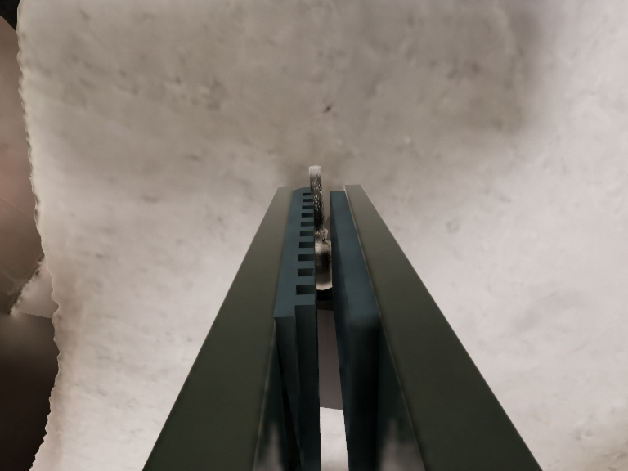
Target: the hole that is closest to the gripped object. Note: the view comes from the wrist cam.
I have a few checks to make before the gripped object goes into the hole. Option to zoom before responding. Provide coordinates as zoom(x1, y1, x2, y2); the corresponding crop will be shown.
zoom(220, 140, 430, 350)
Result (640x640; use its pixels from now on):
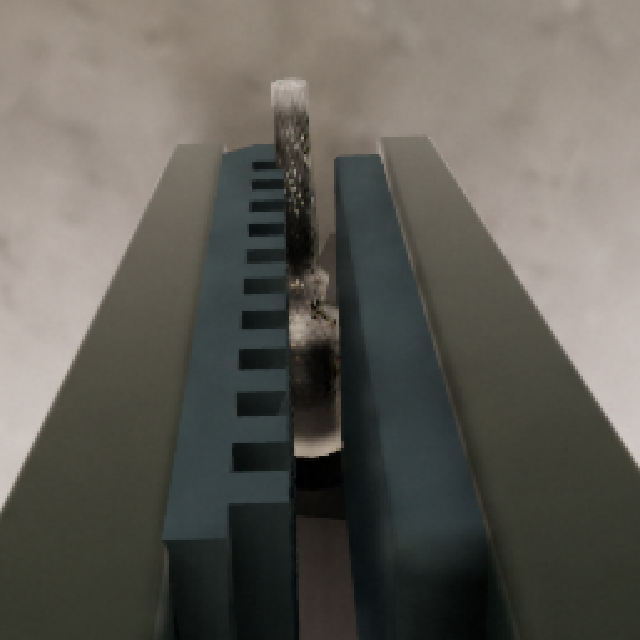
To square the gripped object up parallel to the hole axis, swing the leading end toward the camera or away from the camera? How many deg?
toward, 5°
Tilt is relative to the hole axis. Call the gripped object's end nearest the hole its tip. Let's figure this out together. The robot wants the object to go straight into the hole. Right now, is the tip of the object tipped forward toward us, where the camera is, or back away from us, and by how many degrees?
Back away from us, 5 degrees.
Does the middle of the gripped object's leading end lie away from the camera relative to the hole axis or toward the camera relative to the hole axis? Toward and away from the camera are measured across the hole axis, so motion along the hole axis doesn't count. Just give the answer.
toward
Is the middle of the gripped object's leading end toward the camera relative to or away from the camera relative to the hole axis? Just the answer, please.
toward
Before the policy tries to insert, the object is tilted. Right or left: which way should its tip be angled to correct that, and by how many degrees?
Left, 3 degrees
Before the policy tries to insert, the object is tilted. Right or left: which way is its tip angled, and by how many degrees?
Right, 3 degrees
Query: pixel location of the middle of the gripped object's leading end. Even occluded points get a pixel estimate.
[311, 444]
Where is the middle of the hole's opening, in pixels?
[310, 467]
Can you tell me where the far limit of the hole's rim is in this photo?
[310, 446]
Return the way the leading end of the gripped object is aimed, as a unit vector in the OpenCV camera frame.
[0.06, 0.89, 0.45]
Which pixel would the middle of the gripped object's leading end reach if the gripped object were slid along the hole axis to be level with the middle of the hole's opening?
[311, 488]
